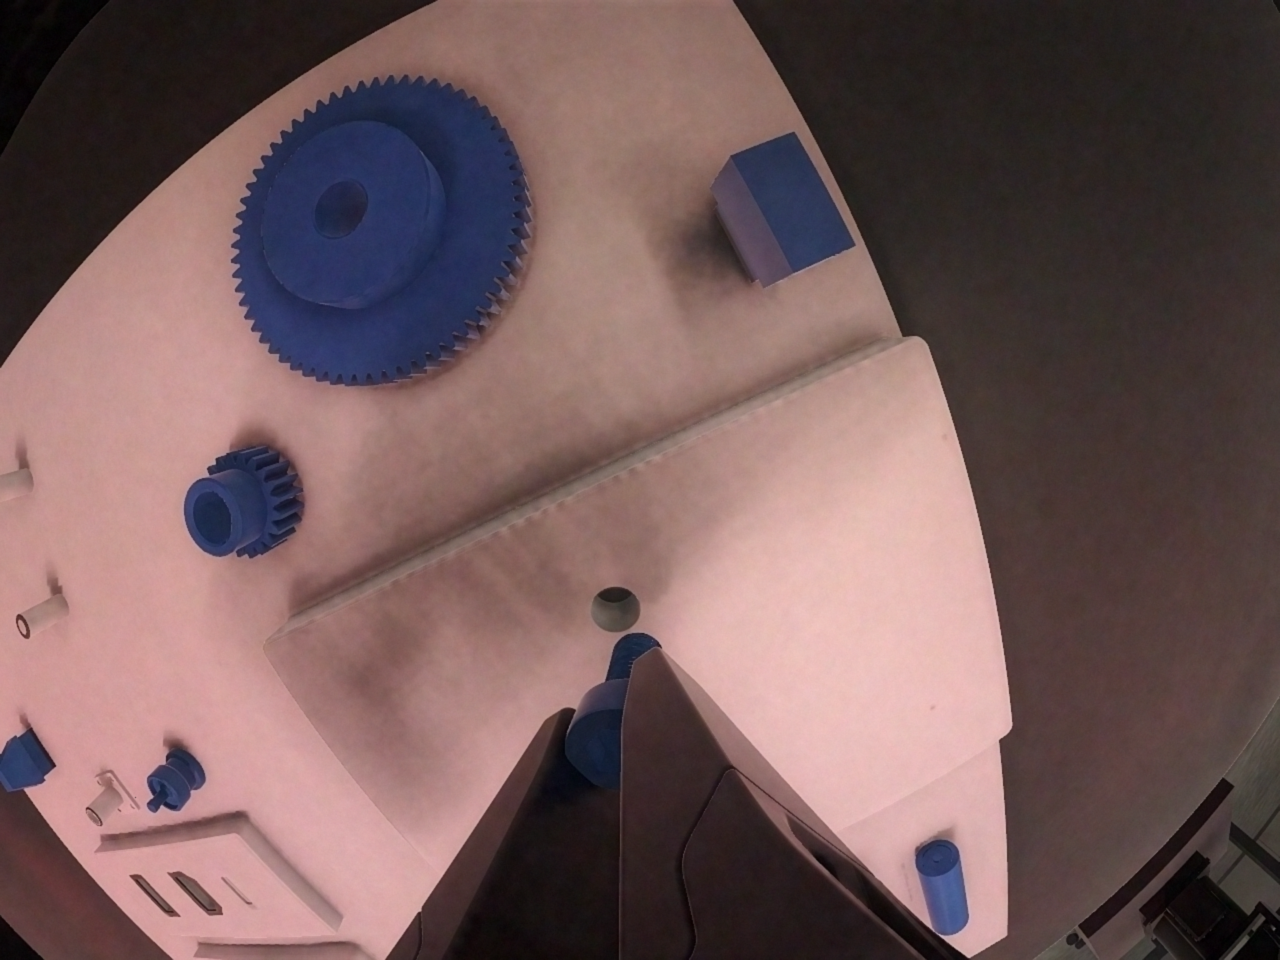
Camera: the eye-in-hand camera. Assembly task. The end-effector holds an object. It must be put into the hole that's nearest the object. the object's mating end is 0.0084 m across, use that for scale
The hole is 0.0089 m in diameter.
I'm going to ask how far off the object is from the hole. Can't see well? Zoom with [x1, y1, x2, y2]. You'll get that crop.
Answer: [560, 530, 730, 700]
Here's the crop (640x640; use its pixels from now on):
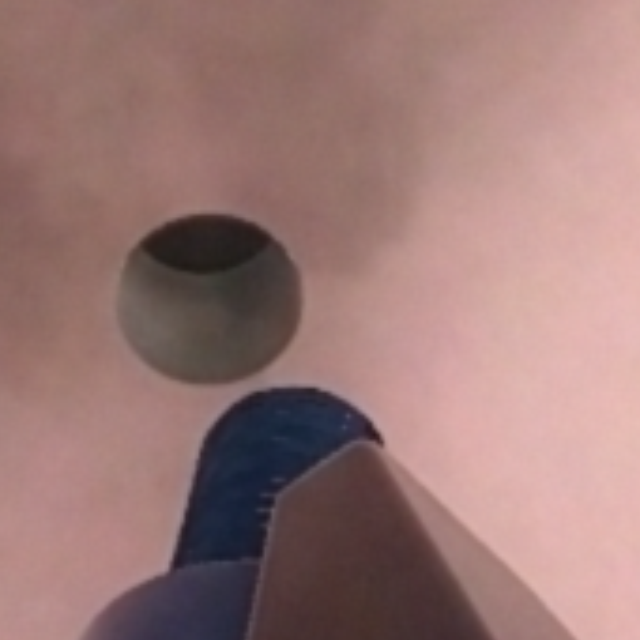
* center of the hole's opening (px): (209, 302)
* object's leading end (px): (294, 465)
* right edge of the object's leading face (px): (389, 462)
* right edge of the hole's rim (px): (302, 293)
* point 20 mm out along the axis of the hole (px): (220, 502)
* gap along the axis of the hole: 11.8 mm
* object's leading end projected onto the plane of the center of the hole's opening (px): (280, 352)
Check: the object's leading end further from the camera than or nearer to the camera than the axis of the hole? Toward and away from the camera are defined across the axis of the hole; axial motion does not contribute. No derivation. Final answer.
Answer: further
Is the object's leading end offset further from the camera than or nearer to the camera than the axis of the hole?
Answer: further
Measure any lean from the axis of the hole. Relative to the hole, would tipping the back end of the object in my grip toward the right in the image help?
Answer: Yes
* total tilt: 8.6°
